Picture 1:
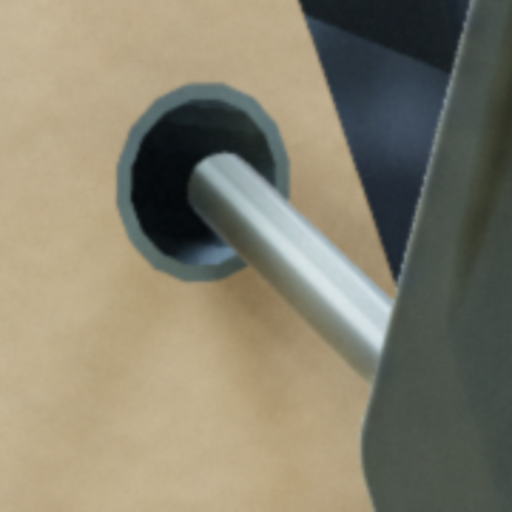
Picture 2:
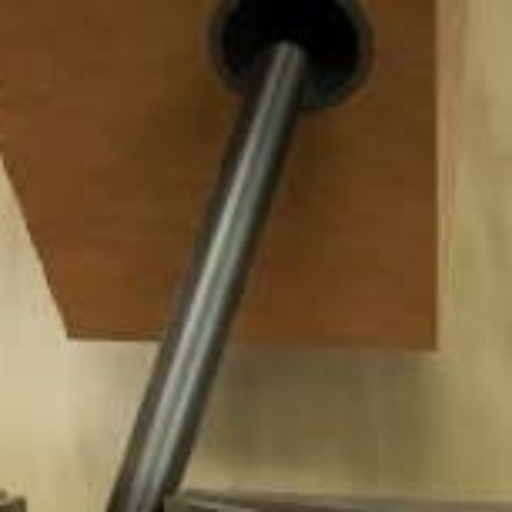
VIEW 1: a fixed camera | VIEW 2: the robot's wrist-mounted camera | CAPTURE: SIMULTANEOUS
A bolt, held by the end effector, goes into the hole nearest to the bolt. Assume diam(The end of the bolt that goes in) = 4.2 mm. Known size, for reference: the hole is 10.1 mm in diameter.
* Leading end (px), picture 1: [212, 178]
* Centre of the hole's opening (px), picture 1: [204, 182]
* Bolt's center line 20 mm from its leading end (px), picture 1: [358, 321]
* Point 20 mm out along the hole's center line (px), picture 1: [374, 207]
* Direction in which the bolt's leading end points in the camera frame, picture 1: [-0.42, -0.27, 0.87]
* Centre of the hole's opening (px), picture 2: [289, 47]
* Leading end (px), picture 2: [287, 54]
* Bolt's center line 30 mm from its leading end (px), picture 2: [164, 434]
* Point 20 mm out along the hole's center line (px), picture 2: [244, 243]
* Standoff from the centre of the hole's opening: 1 mm
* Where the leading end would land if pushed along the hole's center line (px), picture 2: [290, 44]
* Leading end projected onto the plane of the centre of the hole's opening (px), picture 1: [203, 177]

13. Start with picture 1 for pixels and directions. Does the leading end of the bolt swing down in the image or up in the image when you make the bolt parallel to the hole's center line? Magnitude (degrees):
Down, 19 degrees
